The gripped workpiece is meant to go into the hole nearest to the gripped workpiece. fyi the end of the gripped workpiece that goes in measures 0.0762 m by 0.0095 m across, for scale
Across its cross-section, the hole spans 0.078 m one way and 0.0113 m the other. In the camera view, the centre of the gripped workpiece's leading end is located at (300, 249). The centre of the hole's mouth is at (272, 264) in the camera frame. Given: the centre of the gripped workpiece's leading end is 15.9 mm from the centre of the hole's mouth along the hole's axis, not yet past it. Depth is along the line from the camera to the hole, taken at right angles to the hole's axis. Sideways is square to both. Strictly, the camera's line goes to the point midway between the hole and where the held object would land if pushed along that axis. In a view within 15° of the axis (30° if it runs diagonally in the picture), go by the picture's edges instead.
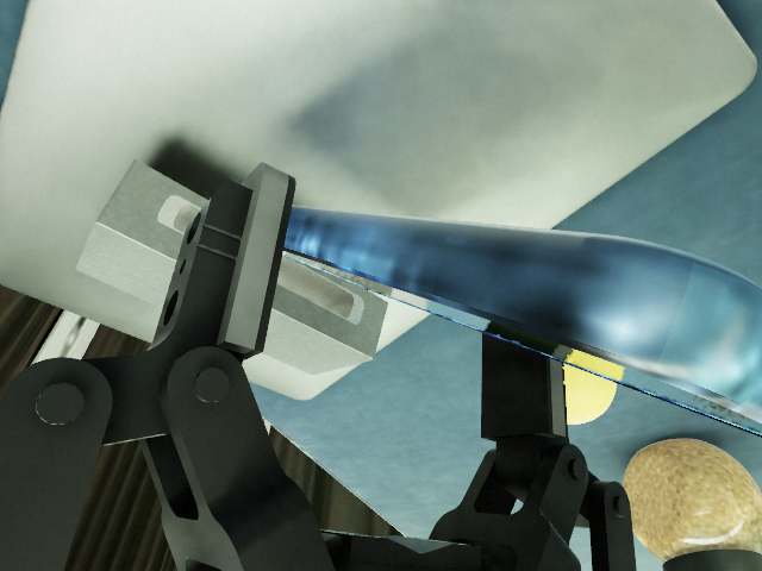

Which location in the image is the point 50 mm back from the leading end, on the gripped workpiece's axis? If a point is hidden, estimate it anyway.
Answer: (361, 268)
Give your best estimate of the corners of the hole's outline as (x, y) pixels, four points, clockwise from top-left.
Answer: (184, 201), (355, 296), (348, 319), (170, 225)
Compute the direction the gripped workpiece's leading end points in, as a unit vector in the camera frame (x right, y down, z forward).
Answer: [-0.49, -0.17, 0.86]
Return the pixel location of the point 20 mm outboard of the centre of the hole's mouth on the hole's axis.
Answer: (295, 248)
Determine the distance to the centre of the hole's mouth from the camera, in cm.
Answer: 20.3 cm
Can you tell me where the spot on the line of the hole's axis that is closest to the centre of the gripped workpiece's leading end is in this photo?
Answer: (290, 251)
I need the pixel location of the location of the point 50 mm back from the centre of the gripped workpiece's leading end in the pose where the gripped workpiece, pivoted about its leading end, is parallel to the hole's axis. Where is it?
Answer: (377, 197)
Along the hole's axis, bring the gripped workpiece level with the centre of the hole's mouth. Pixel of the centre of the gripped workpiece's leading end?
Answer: (282, 262)
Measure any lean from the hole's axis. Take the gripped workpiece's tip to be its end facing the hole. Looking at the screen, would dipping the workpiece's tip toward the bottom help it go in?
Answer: Yes
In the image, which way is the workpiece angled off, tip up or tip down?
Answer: Tip up
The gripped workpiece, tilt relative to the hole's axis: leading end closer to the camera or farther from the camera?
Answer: Farther
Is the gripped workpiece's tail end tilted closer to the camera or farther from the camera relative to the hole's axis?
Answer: Closer
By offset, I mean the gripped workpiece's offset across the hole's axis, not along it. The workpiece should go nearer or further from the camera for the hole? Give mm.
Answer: Nearer, 4 mm.
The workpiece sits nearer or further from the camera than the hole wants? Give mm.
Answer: Further, 4 mm.
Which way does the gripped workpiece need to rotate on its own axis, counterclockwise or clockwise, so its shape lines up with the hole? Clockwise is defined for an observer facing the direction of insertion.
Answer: Clockwise
